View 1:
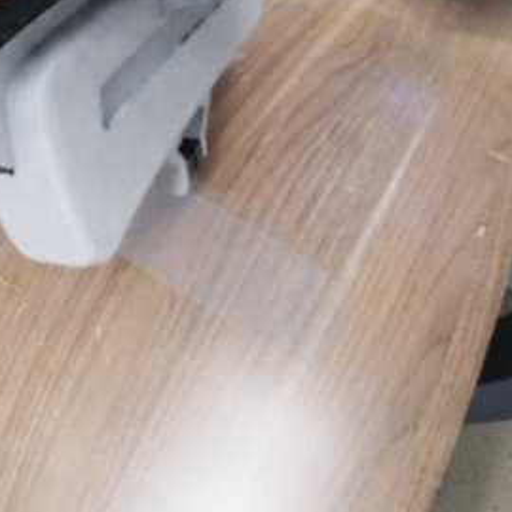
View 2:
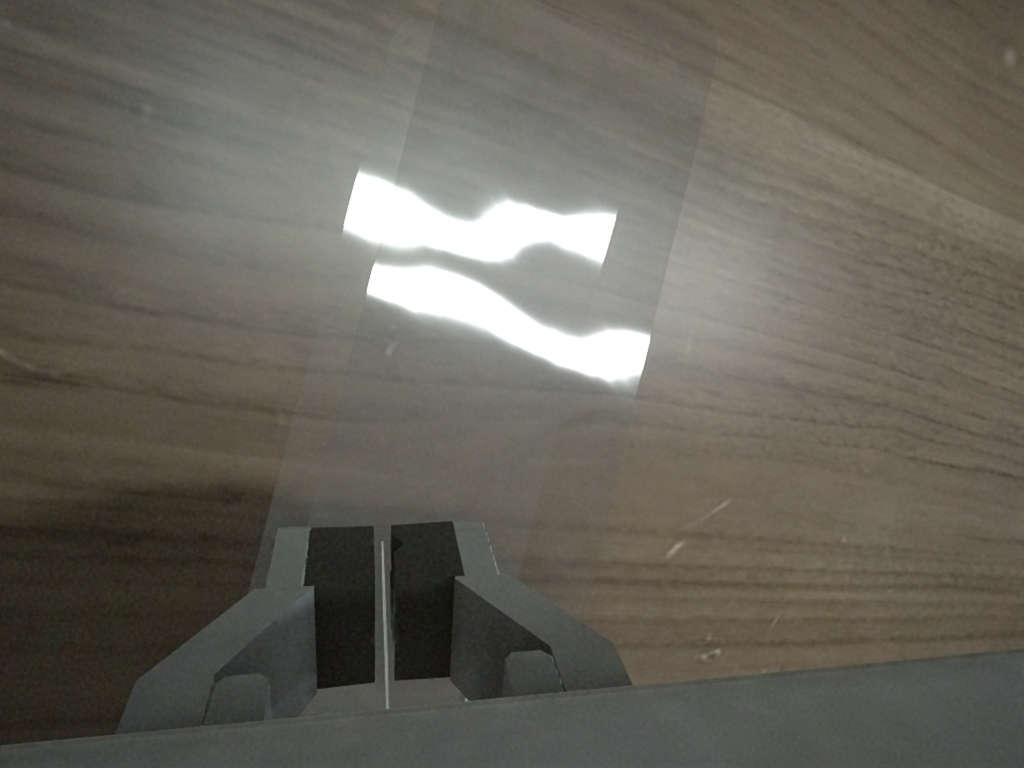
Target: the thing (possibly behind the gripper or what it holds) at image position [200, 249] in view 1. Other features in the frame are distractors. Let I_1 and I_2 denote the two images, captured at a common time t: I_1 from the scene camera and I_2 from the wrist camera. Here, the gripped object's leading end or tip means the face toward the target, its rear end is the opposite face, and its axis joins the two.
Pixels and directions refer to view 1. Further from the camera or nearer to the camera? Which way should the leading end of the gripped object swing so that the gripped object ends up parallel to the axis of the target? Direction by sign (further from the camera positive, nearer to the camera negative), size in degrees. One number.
-1
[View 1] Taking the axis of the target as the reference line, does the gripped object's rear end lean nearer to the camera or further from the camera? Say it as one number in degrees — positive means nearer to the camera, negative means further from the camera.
1
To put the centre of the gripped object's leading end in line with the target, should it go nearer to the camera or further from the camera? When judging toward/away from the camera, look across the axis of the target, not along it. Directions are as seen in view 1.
Further
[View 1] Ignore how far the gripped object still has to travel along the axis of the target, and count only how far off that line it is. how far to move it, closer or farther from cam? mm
farther, 11.0 mm
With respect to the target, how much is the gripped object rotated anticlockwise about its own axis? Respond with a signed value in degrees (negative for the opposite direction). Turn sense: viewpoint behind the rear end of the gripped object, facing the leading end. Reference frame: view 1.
-1
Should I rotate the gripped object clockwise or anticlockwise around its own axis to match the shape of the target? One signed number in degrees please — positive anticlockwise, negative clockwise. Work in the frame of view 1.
1
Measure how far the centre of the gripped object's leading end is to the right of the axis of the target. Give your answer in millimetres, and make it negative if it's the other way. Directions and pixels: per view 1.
14.8
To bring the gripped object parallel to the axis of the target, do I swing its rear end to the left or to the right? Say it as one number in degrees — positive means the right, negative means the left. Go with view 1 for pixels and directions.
-4
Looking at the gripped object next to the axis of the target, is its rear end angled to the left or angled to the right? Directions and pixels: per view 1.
Right
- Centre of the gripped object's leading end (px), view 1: (225, 254)
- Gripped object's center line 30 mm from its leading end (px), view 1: (233, 231)
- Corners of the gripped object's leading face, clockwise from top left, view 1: (149, 149), (362, 286), (315, 373), (84, 225)
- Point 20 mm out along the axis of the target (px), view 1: (200, 235)
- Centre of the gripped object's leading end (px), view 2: (515, 333)
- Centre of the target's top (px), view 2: (447, 404)
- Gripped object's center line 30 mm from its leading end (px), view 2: (589, 330)
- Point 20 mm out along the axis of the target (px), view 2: (478, 419)
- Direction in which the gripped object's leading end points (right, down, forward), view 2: [-0.39, -0.05, 0.92]
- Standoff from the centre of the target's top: 21.1 mm
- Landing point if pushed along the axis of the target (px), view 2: (478, 327)
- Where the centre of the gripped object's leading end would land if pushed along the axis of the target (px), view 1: (223, 268)
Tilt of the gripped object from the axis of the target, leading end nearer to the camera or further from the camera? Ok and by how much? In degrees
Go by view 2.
Further, 1°
